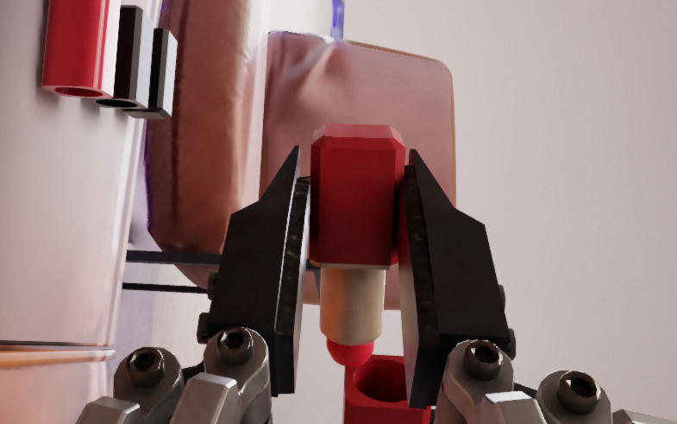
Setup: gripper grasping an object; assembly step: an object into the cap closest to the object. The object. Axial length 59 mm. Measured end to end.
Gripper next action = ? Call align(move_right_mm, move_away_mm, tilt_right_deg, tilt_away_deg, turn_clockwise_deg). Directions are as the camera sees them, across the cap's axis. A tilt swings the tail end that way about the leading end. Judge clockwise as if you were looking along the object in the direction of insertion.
align(9.3, 0.3, 1, -5, 0)

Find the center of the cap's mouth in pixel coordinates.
(386, 379)

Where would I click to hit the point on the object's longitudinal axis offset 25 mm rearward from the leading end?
(352, 269)

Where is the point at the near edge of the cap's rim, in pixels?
(385, 402)

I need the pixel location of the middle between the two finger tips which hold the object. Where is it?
(354, 153)

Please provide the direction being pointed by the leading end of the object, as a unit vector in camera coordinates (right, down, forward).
[-0.01, 0.97, 0.23]

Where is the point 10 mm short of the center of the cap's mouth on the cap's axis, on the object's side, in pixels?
(388, 345)

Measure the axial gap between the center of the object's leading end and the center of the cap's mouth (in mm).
4.3

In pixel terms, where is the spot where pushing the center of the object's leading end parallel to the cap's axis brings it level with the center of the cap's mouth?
(349, 376)

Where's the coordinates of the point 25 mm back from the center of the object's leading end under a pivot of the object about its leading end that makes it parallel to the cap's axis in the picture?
(354, 273)
